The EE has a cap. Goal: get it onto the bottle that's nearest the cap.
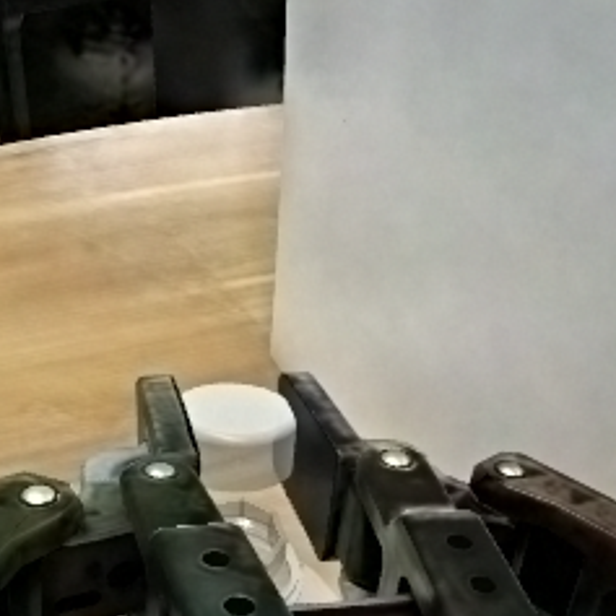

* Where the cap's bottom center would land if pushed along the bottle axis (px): (229, 489)
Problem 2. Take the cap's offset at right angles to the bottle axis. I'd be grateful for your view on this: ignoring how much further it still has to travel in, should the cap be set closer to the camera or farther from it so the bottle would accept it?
closer
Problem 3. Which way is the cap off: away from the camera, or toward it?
away
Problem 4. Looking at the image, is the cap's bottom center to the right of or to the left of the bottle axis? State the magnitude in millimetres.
Left, 2.1 mm
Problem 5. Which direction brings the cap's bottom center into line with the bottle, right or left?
Right
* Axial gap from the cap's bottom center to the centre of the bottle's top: 8.9 mm
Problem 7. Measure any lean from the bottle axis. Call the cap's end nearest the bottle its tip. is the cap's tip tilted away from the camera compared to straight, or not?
no
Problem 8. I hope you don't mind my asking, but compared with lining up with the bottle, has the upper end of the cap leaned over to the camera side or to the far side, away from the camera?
Far side
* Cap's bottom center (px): (231, 459)
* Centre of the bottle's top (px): (236, 532)
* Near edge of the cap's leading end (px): (228, 492)
